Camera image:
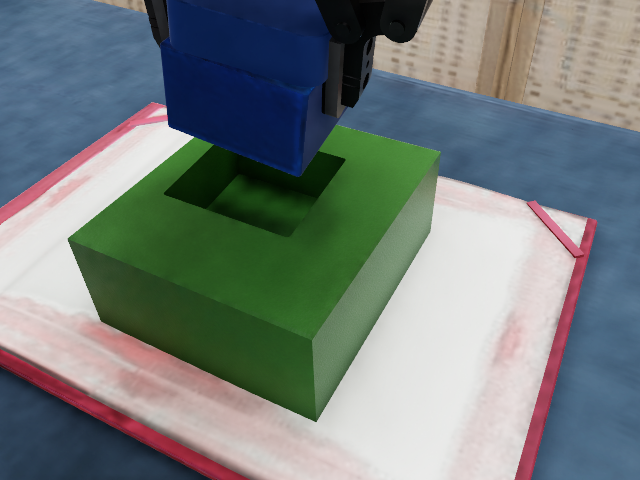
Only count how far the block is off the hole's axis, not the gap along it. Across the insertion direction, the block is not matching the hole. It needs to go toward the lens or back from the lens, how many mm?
Toward the lens, 2.2 mm.
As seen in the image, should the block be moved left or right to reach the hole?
Left
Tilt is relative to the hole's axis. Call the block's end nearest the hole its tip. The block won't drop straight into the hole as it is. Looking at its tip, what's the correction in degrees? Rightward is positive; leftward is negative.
+6°
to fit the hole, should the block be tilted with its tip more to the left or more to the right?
right
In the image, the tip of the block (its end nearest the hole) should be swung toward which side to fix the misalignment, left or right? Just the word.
right
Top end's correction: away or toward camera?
away
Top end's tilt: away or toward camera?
toward
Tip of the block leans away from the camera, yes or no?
Yes
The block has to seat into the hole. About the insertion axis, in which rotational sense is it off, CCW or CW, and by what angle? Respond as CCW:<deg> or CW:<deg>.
CCW:3
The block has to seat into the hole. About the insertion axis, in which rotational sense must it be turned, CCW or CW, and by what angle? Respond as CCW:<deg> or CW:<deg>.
CW:3
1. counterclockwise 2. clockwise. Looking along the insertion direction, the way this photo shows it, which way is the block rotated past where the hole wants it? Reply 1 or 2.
1
